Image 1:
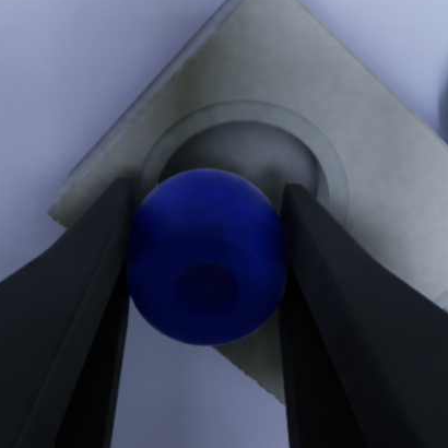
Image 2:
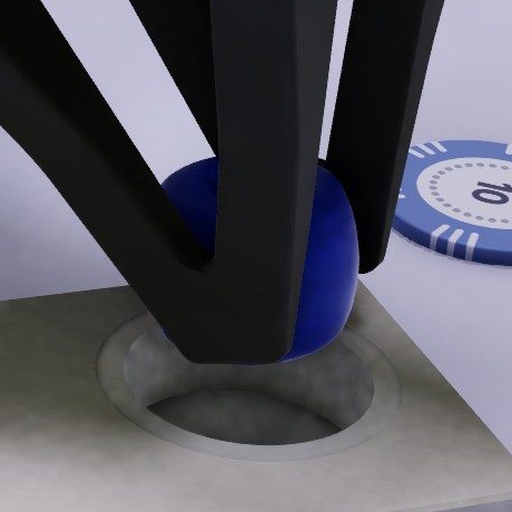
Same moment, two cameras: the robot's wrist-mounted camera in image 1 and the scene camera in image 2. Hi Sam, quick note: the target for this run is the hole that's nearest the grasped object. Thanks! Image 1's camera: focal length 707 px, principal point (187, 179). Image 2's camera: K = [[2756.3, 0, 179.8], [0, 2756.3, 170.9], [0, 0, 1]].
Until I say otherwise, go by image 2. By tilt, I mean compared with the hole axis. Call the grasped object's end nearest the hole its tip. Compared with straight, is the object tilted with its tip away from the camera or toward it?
It's tilted with its tip toward the camera.
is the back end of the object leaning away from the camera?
yes
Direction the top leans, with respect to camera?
Away from the camera.
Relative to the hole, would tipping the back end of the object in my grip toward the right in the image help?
Yes
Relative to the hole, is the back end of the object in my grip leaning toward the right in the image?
No
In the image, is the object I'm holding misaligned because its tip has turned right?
Yes
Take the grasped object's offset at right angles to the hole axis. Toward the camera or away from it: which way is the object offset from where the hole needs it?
Away
